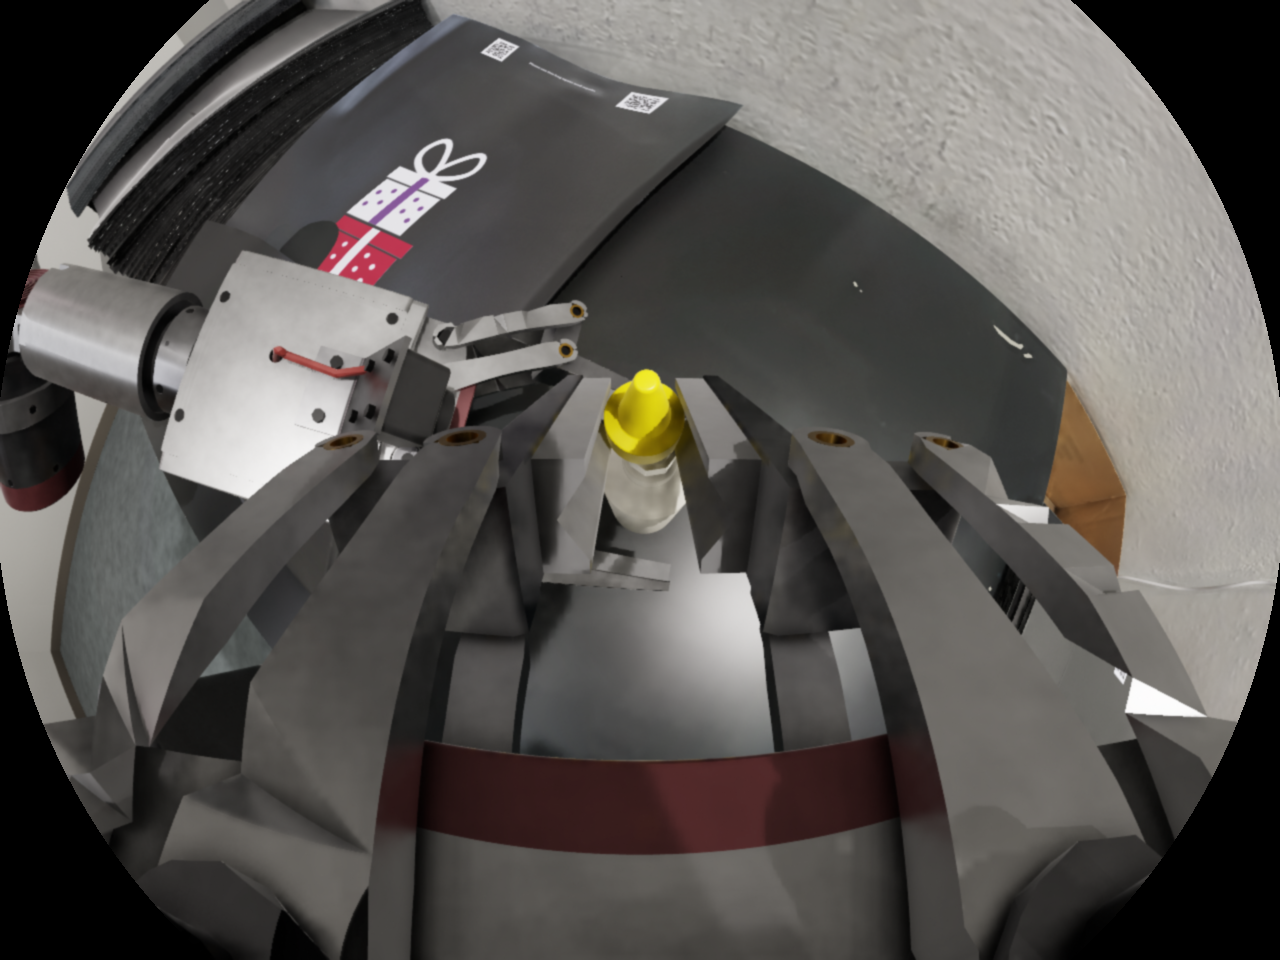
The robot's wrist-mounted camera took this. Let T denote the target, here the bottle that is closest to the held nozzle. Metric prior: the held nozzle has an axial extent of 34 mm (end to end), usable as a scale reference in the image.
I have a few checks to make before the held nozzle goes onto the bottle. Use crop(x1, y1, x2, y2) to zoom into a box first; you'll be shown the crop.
crop(550, 360, 710, 520)
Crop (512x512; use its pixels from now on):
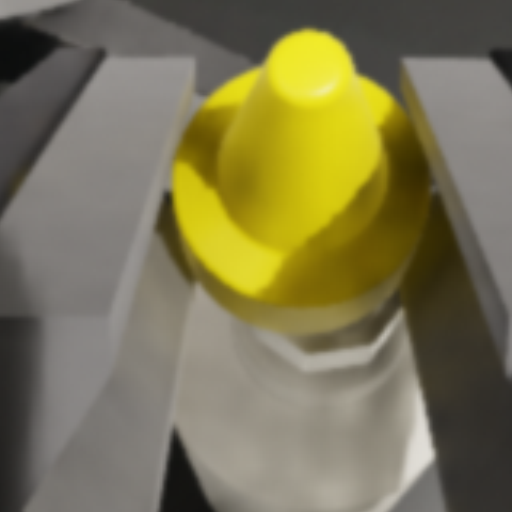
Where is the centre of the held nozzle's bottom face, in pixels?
(298, 220)
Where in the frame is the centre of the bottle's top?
(327, 271)
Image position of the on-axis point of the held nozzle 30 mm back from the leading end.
(308, 88)
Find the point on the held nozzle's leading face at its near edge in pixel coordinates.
(285, 336)
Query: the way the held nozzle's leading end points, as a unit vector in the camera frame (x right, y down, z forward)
[-0.01, 0.17, 0.99]
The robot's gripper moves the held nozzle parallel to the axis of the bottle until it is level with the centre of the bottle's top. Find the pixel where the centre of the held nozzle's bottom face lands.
(297, 247)
